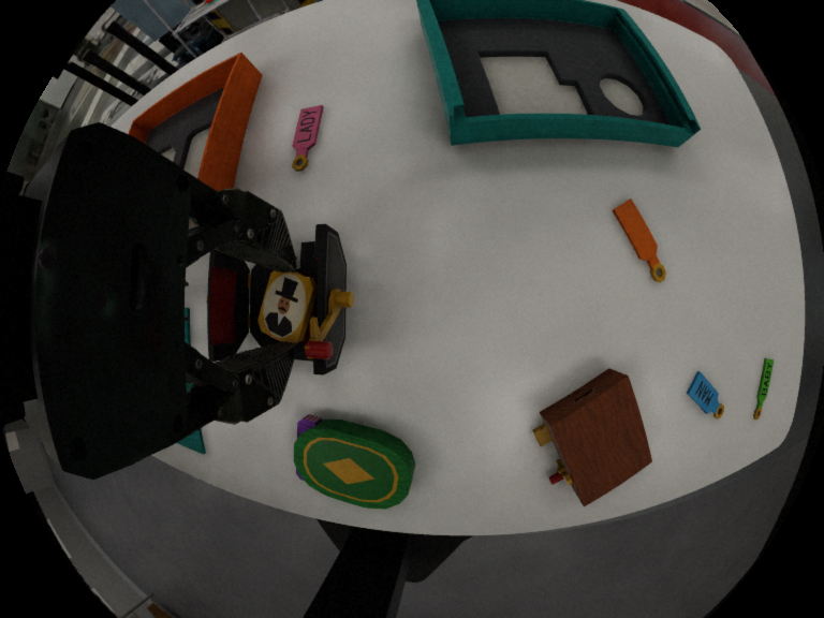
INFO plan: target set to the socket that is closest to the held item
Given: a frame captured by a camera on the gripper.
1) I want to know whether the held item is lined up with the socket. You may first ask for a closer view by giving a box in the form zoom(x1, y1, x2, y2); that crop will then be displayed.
zoom(220, 240, 350, 370)
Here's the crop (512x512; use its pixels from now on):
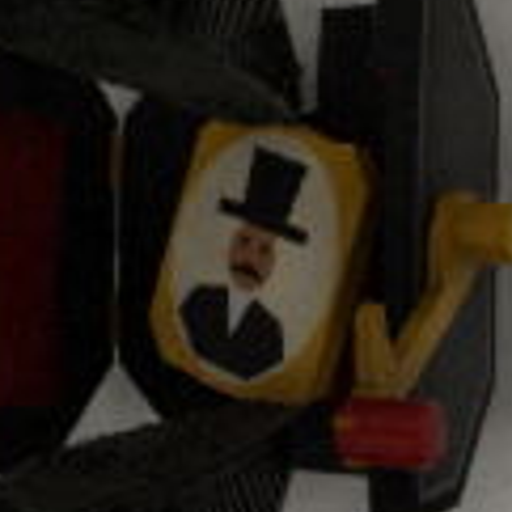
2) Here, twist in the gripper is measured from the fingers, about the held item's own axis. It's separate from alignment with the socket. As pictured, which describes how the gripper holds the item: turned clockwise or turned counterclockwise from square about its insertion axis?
It's held turned clockwise from square.
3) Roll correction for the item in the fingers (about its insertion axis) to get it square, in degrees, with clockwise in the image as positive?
-19°
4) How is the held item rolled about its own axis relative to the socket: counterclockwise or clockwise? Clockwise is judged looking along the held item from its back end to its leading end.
clockwise
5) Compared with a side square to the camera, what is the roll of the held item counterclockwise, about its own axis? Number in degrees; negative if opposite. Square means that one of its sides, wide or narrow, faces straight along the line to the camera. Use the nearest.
-18
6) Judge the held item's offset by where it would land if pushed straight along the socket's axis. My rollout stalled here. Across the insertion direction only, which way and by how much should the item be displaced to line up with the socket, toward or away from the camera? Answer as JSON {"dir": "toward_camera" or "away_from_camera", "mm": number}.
{"dir": "away_from_camera", "mm": 2.2}
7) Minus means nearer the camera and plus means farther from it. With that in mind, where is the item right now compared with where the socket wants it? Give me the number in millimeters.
-2.2 mm
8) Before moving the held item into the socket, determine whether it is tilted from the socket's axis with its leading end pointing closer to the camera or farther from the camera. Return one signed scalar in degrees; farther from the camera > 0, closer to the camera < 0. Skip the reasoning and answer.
-1
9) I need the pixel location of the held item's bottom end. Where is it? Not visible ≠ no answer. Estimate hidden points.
[272, 259]
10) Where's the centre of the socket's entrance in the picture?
[272, 261]
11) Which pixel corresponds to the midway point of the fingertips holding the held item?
[285, 263]
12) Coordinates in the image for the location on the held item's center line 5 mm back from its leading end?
[257, 258]
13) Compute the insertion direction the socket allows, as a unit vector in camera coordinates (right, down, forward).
[0.15, 0.00, 0.99]
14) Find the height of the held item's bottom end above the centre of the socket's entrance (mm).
3.5 mm
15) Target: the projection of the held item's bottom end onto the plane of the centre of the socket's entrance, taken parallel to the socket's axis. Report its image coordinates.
[282, 259]
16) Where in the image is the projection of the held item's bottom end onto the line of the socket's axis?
[262, 261]
